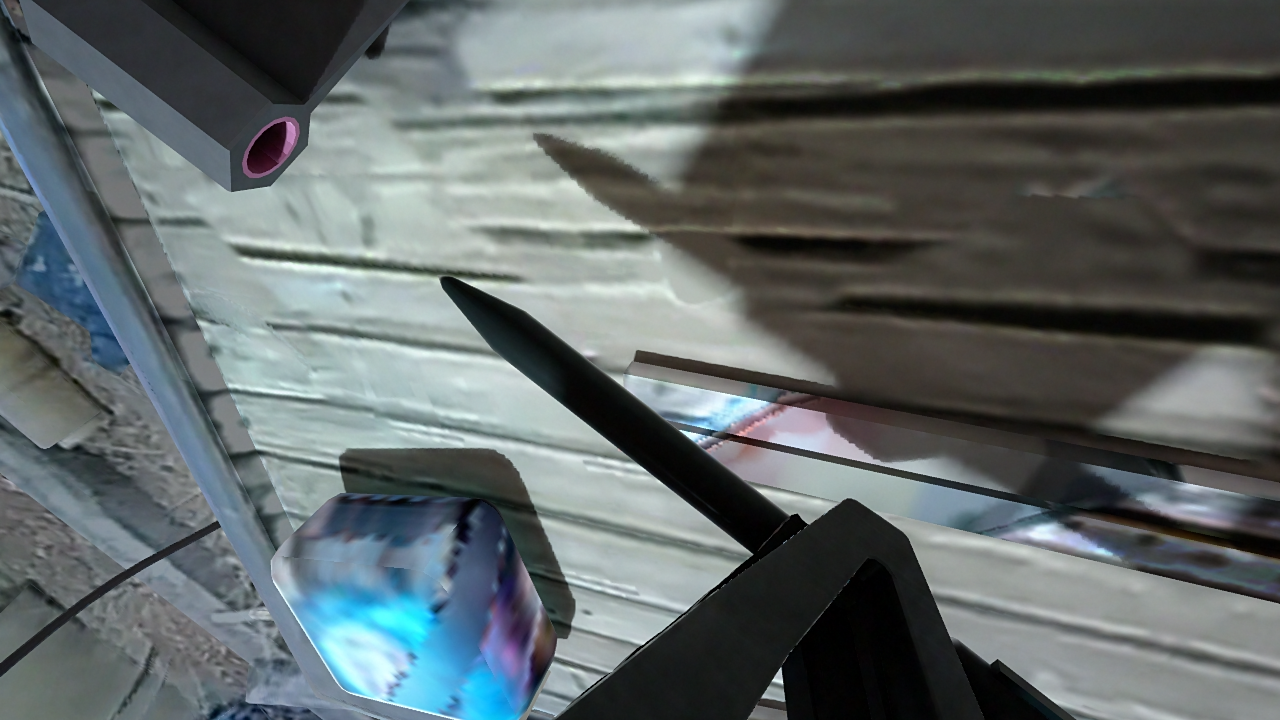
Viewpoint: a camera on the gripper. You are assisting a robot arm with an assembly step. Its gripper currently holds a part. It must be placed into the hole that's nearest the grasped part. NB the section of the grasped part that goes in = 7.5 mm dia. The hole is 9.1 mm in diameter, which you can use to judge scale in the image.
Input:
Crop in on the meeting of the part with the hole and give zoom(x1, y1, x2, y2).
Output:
zoom(150, 30, 670, 550)
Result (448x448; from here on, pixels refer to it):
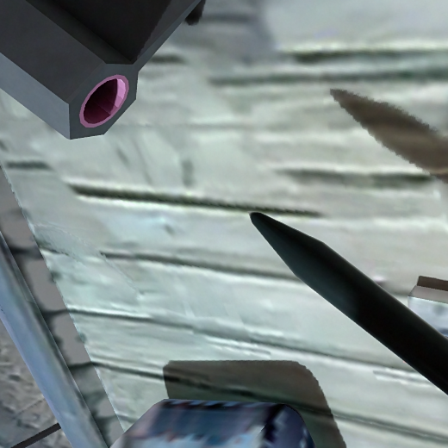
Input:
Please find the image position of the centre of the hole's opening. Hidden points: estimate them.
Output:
[105, 101]
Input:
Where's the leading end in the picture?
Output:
[247, 211]
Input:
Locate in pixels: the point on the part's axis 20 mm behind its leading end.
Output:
[337, 280]
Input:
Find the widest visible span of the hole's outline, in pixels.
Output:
54
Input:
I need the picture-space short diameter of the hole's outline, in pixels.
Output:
28
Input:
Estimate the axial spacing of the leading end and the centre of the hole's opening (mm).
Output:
29.6
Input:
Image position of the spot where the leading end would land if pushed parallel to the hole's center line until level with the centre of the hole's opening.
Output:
[106, 102]
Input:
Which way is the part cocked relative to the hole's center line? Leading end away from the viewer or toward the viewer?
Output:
away
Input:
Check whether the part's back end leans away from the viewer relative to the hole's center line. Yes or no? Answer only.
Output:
no
